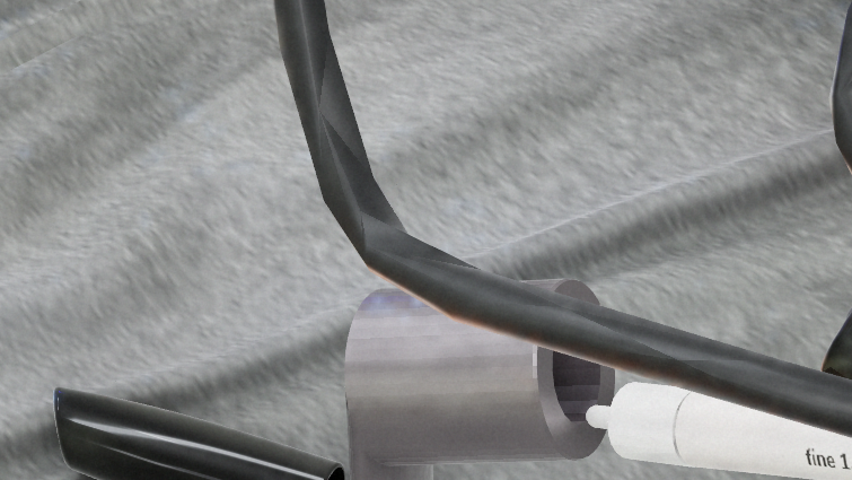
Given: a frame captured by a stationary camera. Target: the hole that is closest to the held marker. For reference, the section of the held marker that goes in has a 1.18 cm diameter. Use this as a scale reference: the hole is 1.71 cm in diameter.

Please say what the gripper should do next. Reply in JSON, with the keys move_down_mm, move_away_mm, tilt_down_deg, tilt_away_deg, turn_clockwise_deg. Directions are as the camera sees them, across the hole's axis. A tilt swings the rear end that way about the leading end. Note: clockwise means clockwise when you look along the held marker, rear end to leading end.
{"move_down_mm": -7.2, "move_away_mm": -0.1, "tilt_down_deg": -7, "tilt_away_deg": 14, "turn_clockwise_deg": 0}
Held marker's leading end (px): (588, 415)
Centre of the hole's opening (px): (576, 369)
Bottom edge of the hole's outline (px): (578, 424)
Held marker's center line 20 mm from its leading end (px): (689, 427)
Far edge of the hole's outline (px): (600, 368)
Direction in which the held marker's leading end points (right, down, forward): [-0.75, -0.04, 0.66]
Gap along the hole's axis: 1.7 mm
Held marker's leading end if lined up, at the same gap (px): (586, 368)
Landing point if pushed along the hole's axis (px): (578, 415)
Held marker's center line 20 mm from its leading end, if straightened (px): (706, 411)
